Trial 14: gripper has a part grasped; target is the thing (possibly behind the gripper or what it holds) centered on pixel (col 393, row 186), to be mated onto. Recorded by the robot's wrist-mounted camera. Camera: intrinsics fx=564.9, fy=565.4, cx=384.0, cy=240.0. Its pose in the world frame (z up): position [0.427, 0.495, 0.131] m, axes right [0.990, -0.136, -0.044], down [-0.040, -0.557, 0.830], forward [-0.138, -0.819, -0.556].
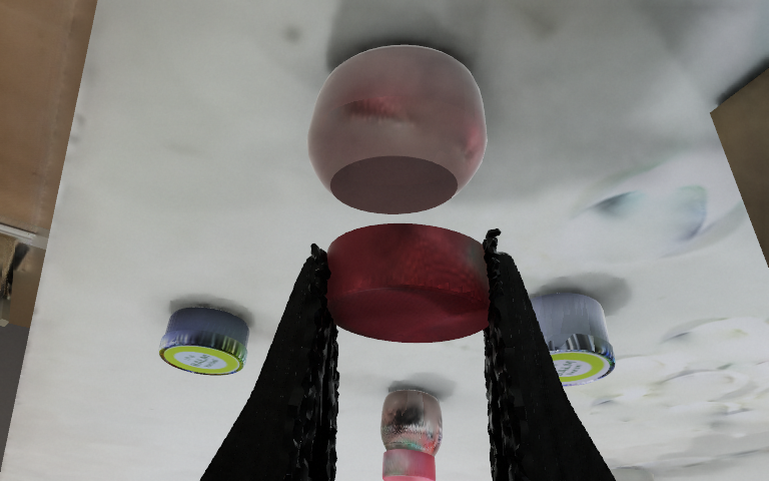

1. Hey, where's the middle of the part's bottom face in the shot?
[408, 258]
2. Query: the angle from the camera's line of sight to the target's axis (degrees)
50.8°
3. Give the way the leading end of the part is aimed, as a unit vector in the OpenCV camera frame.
[0.05, -0.87, 0.49]
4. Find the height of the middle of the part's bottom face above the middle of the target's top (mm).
15.0 mm
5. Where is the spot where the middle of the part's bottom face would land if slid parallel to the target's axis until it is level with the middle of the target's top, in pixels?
[409, 202]
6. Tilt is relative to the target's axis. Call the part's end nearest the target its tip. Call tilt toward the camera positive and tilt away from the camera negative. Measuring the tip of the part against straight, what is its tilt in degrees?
+4.1°
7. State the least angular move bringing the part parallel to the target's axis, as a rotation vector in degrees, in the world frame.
[-4, 1, 0]
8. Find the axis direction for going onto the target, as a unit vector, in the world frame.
[0.00, 0.00, -1.00]
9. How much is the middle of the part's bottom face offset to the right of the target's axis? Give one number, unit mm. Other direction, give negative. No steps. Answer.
+3.7
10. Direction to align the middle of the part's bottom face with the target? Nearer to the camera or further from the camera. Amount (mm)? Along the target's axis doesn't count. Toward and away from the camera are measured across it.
Nearer, 5.5 mm
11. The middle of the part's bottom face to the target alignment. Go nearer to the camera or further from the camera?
Nearer
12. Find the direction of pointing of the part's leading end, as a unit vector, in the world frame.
[0.01, 0.07, -1.00]
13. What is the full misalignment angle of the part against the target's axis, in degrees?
4.1°
